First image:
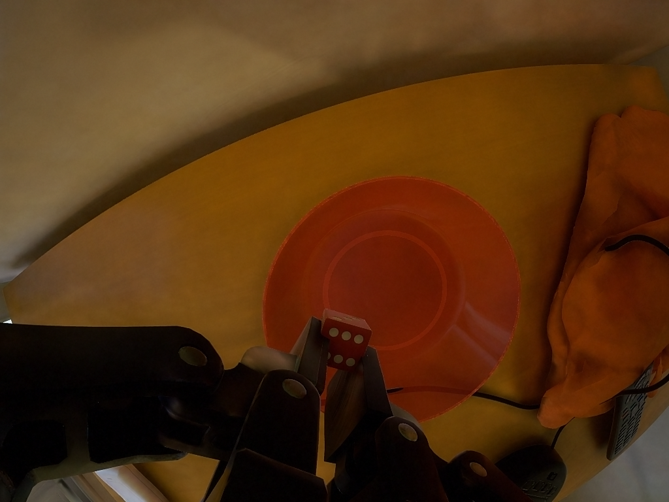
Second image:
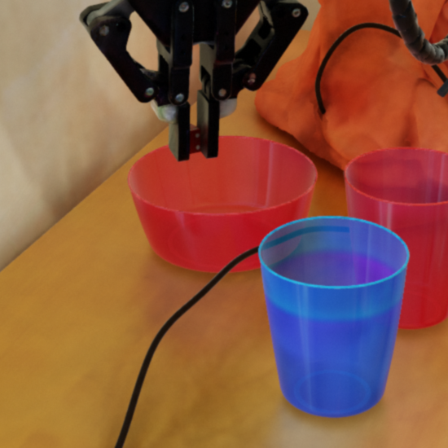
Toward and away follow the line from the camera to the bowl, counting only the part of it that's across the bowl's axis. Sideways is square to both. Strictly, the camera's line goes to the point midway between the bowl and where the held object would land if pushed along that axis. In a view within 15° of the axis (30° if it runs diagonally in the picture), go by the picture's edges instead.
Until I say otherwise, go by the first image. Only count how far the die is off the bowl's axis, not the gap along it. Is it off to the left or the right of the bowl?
left
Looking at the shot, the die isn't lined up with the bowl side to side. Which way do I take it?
Right
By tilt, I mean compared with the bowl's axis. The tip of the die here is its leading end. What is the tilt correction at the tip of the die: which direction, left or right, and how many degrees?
Right, 5°
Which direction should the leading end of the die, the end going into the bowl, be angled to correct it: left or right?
right
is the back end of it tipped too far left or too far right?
right
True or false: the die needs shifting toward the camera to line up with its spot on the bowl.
False
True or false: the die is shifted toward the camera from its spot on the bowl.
True
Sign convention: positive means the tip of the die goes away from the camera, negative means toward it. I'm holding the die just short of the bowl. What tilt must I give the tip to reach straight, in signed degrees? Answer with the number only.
-3
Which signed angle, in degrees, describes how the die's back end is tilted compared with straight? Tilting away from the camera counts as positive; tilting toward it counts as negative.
-3°
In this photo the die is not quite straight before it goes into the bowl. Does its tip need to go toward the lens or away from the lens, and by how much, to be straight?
Toward the lens, 3°
